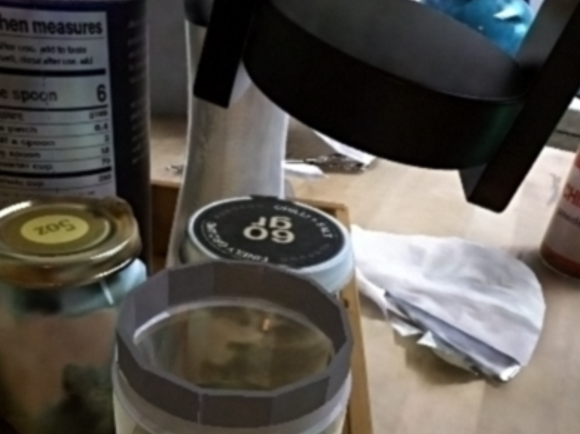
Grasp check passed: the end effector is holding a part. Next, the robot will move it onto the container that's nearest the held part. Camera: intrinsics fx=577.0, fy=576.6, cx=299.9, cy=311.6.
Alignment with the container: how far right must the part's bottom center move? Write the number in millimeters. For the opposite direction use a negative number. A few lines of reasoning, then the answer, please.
Bottom at (373, 95), container at (238, 317)
Gap along the axis ≈ 37.8 mm
Pushed straight on, it lands at (340, 267)
Its miss has a component of 92.8 px right
Scale that way ≈ 4.81 px/mm
Offset = 92.8 / 4.81 = 19.3 mm
=> -19.3

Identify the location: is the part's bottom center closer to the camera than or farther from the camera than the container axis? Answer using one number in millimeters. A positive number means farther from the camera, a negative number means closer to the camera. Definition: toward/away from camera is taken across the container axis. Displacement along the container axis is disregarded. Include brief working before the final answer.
Bottom at (373, 95), container at (238, 317)
Gap along the axis ≈ 37.8 mm
Pushed straight on, it lands at (340, 267)
Its miss has a component of 62.9 px farther from the camera
Scale that way ≈ 2.57 px/mm
Offset = 62.9 / 2.57 = 24.5 mm
=> 24.5

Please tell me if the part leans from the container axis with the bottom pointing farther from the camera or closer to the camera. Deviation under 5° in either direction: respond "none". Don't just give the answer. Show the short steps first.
Bottom at (373, 95)
10 mm back along its center line: (394, 42)
If it were straight, that would be at (384, 37)
The difference has a component of 1.4 px closer to the camera
At about 1.02 px/mm, that's 1.4 / 1.02 = 1.4 mm
Its back end leans asin(1.4 / 10) = 8° that way, so its bottom points farther from the camera
=> Farther

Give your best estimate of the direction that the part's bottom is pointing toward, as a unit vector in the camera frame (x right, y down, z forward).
[-0.29, 0.69, 0.66]

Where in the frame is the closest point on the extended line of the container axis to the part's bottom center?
(254, 116)
